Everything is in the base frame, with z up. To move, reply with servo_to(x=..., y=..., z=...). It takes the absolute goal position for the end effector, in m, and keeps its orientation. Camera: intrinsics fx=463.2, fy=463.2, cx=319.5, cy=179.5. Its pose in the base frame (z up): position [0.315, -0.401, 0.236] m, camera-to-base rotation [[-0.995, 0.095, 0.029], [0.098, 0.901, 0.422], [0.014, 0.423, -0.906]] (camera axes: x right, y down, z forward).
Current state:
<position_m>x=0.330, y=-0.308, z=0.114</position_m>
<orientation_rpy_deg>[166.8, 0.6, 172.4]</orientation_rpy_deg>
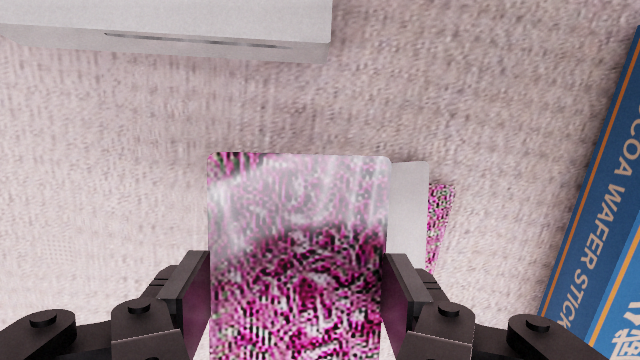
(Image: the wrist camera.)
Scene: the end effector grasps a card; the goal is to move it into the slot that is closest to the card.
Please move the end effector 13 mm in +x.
servo_to(x=0.343, y=-0.308, z=0.114)

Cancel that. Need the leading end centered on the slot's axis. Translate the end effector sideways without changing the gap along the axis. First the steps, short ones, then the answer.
Now at x=0.330, y=-0.308, z=0.114
Move by x=0.034, y=-0.002, z=-0.006
x: 0.330 + 0.034 = 0.364
y: -0.308 - 0.002 = -0.310
z: 0.114 - 0.006 = 0.108
=> servo_to(x=0.364, y=-0.310, z=0.108)
